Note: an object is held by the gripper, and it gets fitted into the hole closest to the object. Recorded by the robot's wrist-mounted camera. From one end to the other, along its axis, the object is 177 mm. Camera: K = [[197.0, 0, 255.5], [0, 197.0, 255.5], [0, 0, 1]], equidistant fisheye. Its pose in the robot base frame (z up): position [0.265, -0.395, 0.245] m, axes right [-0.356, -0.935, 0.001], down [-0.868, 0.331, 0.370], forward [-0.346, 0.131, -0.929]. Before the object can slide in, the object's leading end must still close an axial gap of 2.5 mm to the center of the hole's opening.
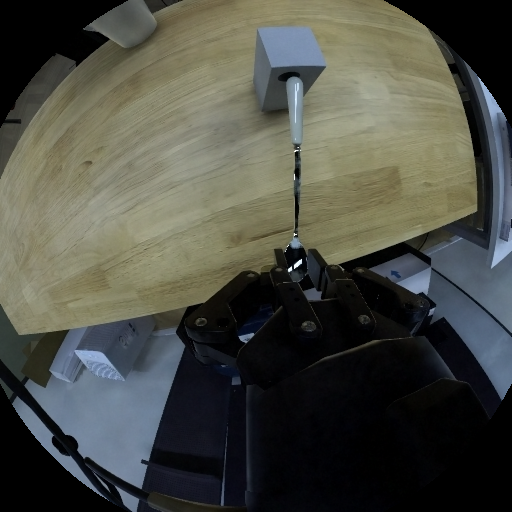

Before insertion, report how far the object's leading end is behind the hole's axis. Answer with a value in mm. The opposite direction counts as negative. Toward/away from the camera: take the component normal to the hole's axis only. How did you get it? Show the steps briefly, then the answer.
Leading end at [294, 77], hole at [288, 76]
Gap along the axis ≈ 2.5 mm
Pushed straight in, it lands at [293, 74]
Its miss has a component of 1.0 px toward the viewer
Scale that way ≈ 0.51 px/mm
Offset = 1.0 / 0.51 = 2.0 mm
So: -2.0
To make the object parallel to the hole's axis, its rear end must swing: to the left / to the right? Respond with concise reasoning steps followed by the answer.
Leading end at [294, 77]
50 mm back along its center line: [296, 131]
If it were straight, that would be at [309, 130]
The difference has a component of 12.5 px to the left
At about 1.26 px/mm, that's 12.5 / 1.26 = 9.9 mm
Its rear end leans asin(9.9 / 50) = 11° that way, so its leading end points to the right
So: Right
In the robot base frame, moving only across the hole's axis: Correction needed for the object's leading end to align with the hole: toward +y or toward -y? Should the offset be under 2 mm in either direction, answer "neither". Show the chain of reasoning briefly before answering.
Move to the right ≈ -4.0 mm, along [-0.14, -0.95, 0.30]
Move away from the viewer ≈ 2.0 mm, along [-0.04, -0.29, -0.95]
y: -4.0 × -0.95 + 2.0 × -0.29 = 3.2 mm
So: +y
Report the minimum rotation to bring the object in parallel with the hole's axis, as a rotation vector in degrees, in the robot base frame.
[0, 2, 11]
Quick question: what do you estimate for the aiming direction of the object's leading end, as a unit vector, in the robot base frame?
[0.94, -0.33, 0.03]
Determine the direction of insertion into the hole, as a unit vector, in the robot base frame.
[0.99, -0.14, 0.00]
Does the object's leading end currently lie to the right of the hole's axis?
Yes
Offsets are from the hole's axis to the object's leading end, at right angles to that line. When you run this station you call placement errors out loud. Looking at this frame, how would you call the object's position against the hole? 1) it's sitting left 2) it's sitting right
2
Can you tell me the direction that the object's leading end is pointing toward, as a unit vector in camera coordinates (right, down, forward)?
[-0.02, -0.92, -0.40]
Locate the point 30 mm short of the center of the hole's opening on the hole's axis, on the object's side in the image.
[298, 106]
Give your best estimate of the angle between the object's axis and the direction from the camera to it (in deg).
62°
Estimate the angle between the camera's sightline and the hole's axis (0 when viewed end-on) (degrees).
62°
